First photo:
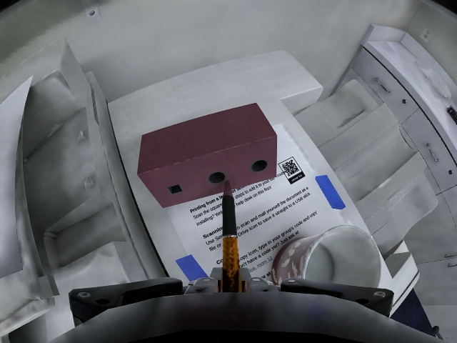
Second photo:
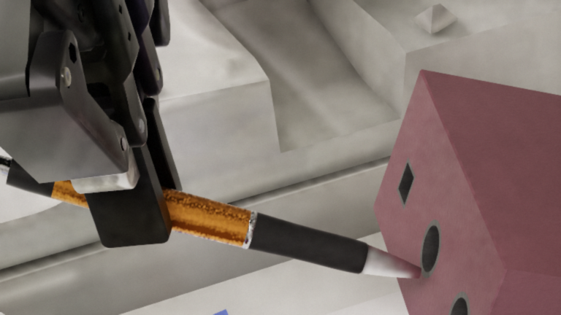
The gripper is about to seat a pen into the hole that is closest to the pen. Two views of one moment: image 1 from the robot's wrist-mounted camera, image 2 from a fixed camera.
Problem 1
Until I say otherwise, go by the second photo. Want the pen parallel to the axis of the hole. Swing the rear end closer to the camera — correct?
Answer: Yes
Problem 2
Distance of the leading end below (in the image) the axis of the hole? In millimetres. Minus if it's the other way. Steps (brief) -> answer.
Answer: Leading end at (419, 273), hole at (430, 248)
Gap along the axis ≈ 3.8 mm
Pushed straight in, it lands at (431, 275)
Its miss has a component of 25.8 px down in the image
Scale that way ≈ 3.18 px/mm
Offset = 25.8 / 3.18 = 8.1 mm
Final answer: 8.1
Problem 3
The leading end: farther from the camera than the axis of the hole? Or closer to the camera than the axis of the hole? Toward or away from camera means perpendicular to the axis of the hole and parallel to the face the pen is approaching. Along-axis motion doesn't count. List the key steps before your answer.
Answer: The second photo: leading end at (419, 273), hole at (430, 248)
The first photo: leading end at (227, 181), hole at (216, 177)
Let g be the gap along the axis, d the offset away from the second photo's camera, and s the offset downward in the second photo
s ≈ 8.1 mm
In the second photo it looks 2.0 mm out along the axis: 0.94 g + 0.33 d = 2.0
In the first photo it looks 8.4 mm across the axis (right is positive): -0.83 d + 0.55 s = 8.4
Solving: g = 3.8 mm, d = -4.8 mm
Final answer: Closer
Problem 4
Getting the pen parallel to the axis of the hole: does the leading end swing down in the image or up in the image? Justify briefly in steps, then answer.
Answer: Leading end at (419, 273)
50 mm back along its center line: (265, 233)
If it were straight, that would be at (266, 248)
The difference has a component of 14.9 px up in the image
At about 3.25 px/mm, that's 14.9 / 3.25 = 4.6 mm
Its rear end leans asin(4.6 / 50) = 5° that way, so its leading end points down in the image
Final answer: Up
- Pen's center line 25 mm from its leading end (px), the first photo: (228, 205)
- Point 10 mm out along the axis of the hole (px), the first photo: (218, 186)
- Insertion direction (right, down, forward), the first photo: [-0.21, -0.73, 0.65]
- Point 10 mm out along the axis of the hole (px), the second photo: (400, 244)
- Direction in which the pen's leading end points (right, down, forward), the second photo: [0.96, 0.25, 0.09]
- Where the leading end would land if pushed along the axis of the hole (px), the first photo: (226, 178)
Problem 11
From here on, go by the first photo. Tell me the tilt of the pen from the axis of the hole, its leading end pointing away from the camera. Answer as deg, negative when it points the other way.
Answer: 0
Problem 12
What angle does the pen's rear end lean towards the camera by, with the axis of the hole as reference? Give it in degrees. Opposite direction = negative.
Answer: 0
